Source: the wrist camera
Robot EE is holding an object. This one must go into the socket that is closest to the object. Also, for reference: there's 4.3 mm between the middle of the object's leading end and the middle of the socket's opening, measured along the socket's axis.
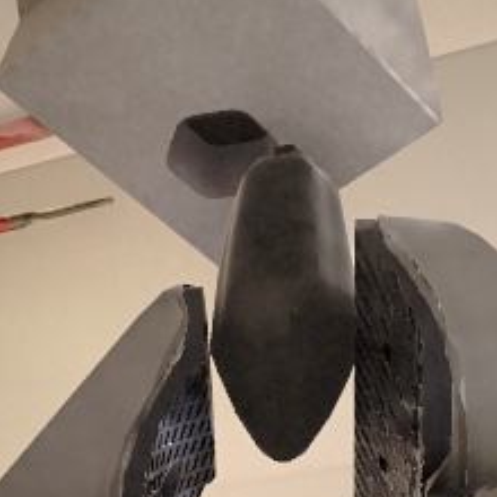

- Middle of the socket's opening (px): (222, 155)
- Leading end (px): (286, 157)
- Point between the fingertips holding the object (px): (281, 296)
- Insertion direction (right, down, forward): [0.04, -0.61, 0.79]
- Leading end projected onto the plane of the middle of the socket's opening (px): (286, 141)
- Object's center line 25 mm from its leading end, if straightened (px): (284, 265)
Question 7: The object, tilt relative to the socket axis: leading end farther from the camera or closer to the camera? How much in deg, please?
1 deg farther
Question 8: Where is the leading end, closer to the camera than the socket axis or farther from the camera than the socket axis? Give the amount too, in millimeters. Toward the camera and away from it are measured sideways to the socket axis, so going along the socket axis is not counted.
3.7 mm closer
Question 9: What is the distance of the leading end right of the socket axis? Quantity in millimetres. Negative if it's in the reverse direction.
+10.4
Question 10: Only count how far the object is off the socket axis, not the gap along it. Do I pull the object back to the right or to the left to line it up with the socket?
left
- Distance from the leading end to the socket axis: 11.1 mm
